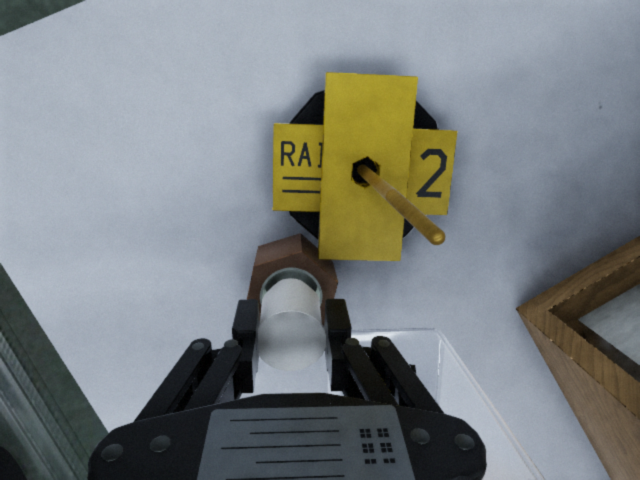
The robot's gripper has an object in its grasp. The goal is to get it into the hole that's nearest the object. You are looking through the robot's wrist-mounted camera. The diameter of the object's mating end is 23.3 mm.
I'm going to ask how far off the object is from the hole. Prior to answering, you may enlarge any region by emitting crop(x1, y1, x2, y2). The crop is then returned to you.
crop(240, 240, 360, 360)
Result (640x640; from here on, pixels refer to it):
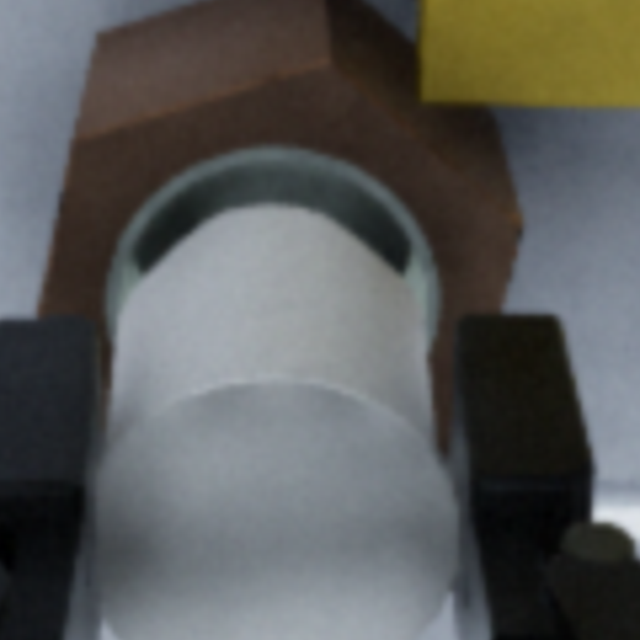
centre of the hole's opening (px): [273, 304]
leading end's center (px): [271, 341]
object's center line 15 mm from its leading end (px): [271, 451]
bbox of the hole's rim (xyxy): [119, 160, 425, 443]
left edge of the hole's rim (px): [119, 306]
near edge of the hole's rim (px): [272, 160]
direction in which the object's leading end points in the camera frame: [-0.06, -0.39, 0.92]
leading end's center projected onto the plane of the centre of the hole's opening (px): [271, 309]
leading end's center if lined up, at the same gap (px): [273, 335]
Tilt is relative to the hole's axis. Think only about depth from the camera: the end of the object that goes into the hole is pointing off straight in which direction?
Toward the camera
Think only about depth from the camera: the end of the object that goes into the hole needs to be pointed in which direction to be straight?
Away from the camera
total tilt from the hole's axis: 7°
